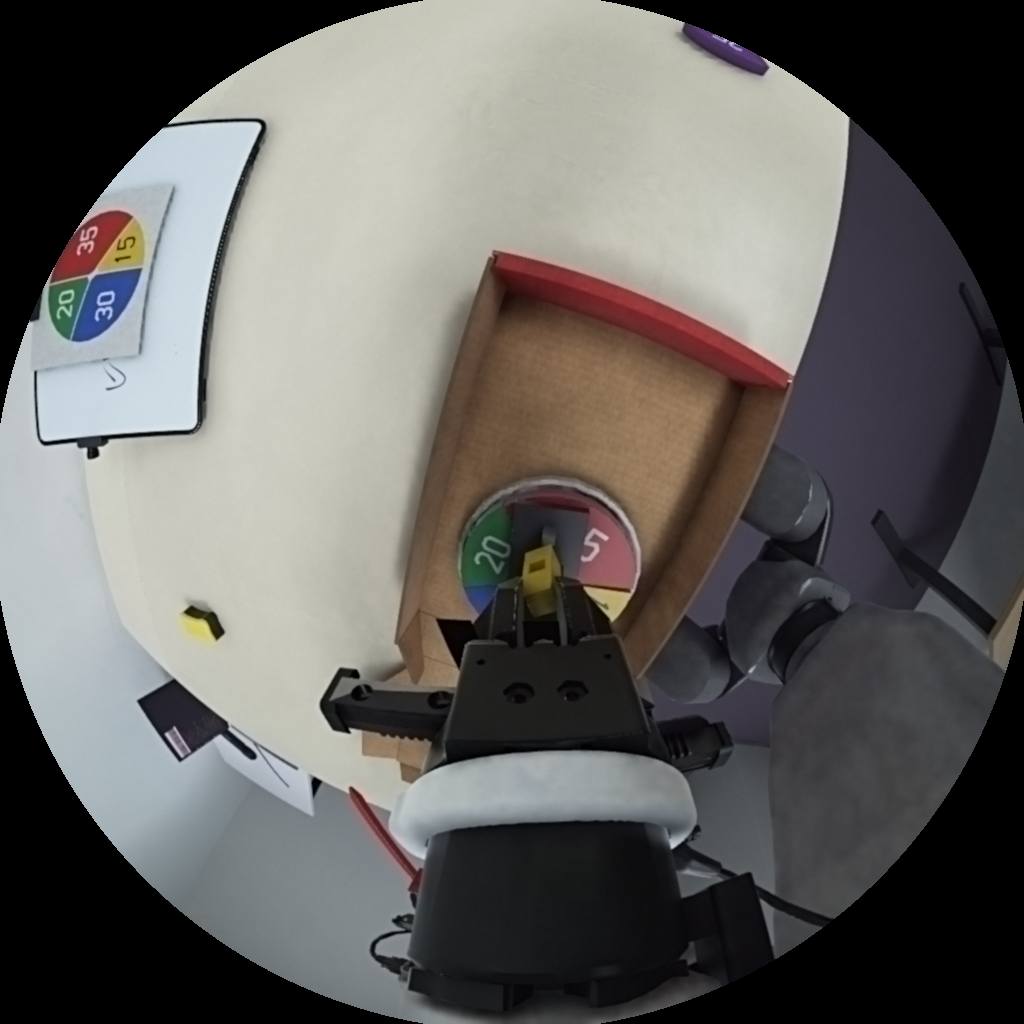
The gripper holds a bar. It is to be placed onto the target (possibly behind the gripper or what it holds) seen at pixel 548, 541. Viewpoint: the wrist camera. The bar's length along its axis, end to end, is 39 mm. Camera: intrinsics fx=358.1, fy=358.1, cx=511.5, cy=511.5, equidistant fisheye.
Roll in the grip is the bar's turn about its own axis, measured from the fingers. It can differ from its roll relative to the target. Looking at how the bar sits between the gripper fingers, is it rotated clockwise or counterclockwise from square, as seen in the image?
Counterclockwise
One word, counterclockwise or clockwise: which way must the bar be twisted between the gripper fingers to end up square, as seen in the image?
clockwise
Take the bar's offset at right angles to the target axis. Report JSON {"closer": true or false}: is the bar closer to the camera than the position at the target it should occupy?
{"closer": false}
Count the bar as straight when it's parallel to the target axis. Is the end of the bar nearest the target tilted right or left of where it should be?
left
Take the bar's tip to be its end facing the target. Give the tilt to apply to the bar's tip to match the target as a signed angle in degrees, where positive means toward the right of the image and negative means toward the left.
+2°
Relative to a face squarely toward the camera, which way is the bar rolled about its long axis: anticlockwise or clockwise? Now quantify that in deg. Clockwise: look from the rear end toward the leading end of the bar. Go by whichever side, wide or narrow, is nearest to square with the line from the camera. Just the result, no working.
23° anticlockwise
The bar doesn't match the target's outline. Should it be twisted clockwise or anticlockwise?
clockwise
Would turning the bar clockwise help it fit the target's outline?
Yes.
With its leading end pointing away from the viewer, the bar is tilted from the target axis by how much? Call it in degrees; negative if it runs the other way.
1
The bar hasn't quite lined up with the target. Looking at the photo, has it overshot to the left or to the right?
It has overshot to the left.
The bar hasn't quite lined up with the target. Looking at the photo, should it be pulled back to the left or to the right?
It should be pulled back to the right.
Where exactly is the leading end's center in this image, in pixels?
(543, 560)
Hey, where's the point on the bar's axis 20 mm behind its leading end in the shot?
(542, 580)
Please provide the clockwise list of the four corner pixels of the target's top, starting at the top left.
(543, 535), (555, 537), (553, 547), (542, 546)
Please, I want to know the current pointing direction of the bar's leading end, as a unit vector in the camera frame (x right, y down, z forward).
[0.09, -0.35, 0.93]
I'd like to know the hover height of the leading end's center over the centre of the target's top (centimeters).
0.29
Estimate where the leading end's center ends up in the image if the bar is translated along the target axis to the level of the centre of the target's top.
(543, 557)
